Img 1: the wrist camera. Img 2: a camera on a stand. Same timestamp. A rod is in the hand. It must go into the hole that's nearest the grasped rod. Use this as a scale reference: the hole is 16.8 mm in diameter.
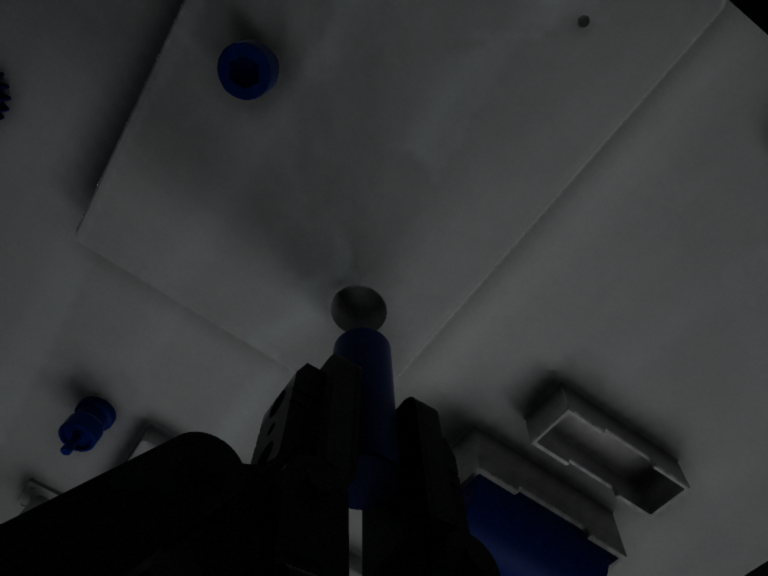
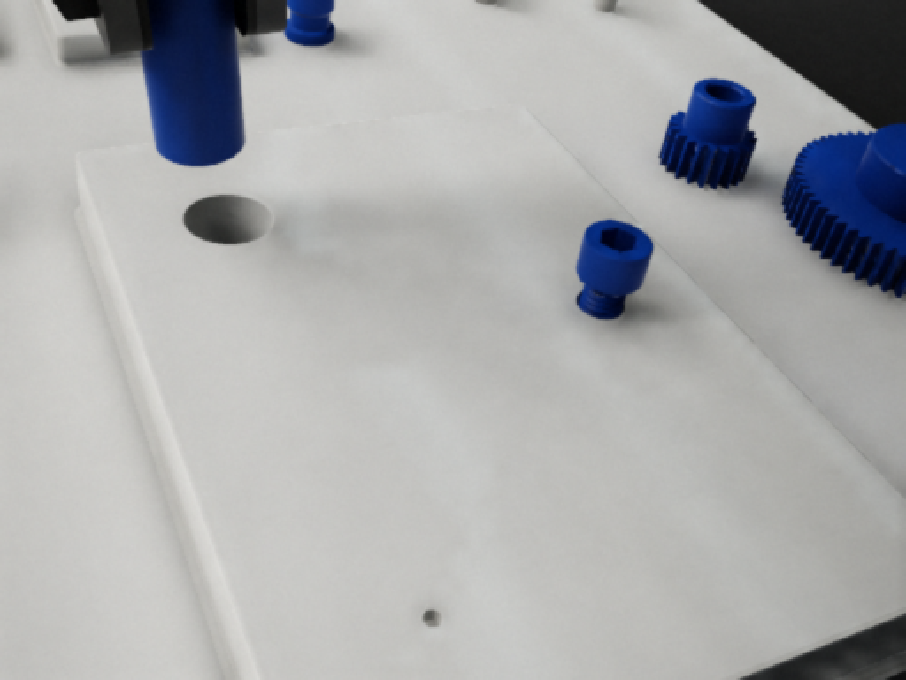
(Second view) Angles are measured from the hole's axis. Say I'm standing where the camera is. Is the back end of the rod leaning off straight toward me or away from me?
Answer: Toward
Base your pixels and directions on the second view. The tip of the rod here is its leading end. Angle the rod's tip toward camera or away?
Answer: toward
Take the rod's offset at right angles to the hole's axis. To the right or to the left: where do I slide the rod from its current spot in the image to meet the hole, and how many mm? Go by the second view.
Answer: To the right, 5 mm
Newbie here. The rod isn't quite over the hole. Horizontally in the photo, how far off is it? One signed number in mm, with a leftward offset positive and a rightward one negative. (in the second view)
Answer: +5 mm
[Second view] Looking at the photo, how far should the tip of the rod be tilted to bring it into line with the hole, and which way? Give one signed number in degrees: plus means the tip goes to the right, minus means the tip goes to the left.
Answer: -4.2°
